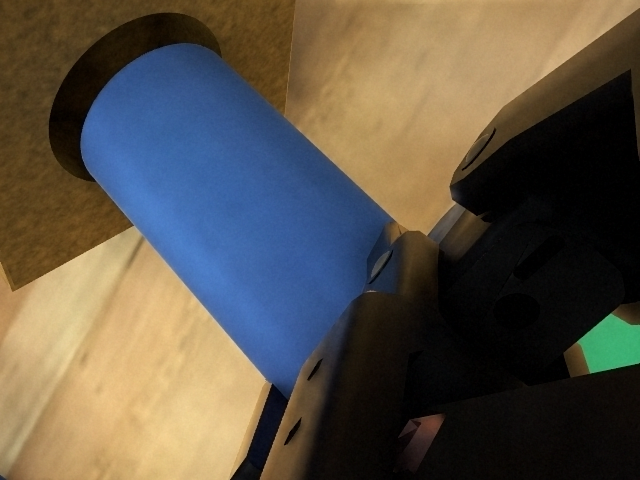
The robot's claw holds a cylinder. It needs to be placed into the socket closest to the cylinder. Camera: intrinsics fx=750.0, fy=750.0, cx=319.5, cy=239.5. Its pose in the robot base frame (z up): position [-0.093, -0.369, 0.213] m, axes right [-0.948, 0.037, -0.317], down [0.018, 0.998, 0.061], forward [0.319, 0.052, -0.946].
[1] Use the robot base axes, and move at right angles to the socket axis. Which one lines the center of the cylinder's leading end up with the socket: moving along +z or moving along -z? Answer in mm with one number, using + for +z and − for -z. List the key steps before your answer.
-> Move right ≈ -0.3 mm, along [-0.67, -0.67, -0.31]
Move to the far side ≈ -3.8 mm, along [0.06, 0.36, -0.93]
z: -0.3 × -0.31 + -3.8 × -0.93 = 3.6 mm
So: 3.6
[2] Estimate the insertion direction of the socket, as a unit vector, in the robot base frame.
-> [0.74, -0.65, -0.20]
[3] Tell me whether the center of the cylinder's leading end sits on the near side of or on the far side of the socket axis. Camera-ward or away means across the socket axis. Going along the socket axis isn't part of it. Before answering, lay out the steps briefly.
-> Leading end at (156, 116), socket at (141, 103)
Gap along the axis ≈ 2.4 mm
Pushed straight in, it lands at (150, 110)
Its miss has a component of 11.3 px to the far side
Scale that way ≈ 2.99 px/mm
Offset = 11.3 / 2.99 = 3.8 mm
So: far side
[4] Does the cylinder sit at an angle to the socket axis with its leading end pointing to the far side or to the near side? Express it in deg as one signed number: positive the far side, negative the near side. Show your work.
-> If it were straight, the cylinder would be seen about 52° from end-on
It's seen about 52° from end-on
Its tail end leans 52 - 52 = 0°
So: 0
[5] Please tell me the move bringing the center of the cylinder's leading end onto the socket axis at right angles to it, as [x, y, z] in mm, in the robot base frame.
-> [-0.1, -1.2, 3.6]
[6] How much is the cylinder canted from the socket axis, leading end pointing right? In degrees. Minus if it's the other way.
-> 1
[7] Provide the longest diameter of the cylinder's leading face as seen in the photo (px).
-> 174 px
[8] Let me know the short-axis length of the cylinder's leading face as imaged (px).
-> 111 px
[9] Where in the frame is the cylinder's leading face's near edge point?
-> (113, 72)
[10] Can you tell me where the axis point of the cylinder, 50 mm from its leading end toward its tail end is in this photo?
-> (301, 267)
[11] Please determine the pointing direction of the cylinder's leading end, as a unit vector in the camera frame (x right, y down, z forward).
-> [-0.65, -0.65, 0.39]
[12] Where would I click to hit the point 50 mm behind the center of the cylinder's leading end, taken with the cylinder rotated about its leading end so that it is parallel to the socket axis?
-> (303, 264)
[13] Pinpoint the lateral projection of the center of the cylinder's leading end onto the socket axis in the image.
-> (148, 109)
